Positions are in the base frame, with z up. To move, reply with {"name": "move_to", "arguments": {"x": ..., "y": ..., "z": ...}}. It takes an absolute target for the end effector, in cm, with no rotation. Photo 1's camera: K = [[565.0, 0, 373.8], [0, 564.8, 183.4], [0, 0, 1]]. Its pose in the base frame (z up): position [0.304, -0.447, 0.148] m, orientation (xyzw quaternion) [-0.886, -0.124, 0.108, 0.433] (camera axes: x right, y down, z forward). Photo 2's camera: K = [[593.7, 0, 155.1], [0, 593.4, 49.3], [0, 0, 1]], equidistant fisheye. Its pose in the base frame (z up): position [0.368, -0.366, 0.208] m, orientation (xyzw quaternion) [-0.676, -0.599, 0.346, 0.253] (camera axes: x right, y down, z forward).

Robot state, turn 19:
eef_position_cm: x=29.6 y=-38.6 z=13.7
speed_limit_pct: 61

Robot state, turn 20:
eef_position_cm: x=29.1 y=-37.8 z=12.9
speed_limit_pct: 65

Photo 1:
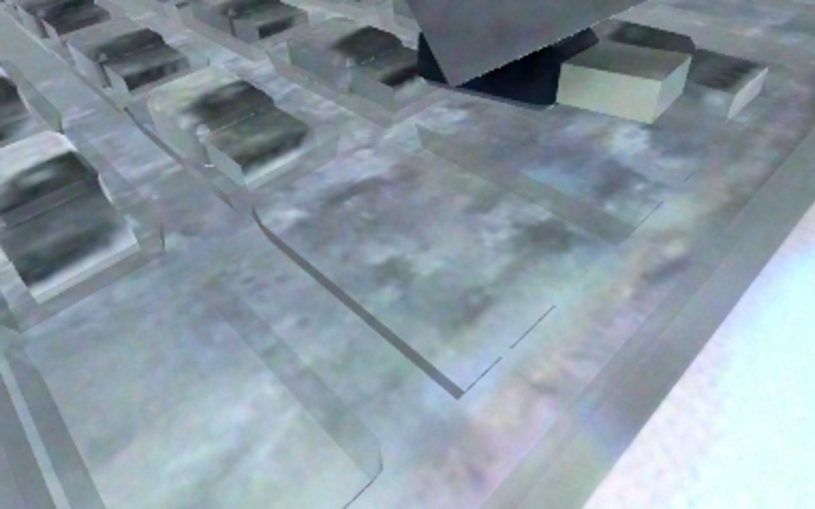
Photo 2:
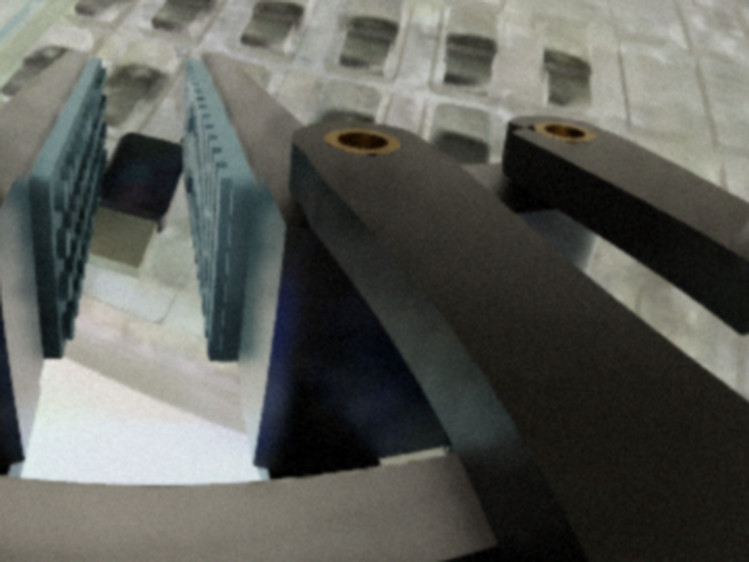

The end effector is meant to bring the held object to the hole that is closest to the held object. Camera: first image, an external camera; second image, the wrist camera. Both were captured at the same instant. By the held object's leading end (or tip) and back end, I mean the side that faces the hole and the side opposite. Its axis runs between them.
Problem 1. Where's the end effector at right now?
x=29.1 y=-37.8 z=12.9
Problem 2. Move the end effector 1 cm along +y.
{"name": "move_to", "arguments": {"x": 29.1, "y": -36.8, "z": 12.9}}
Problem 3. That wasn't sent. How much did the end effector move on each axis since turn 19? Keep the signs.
x=-0.5 y=0.8 z=-0.8
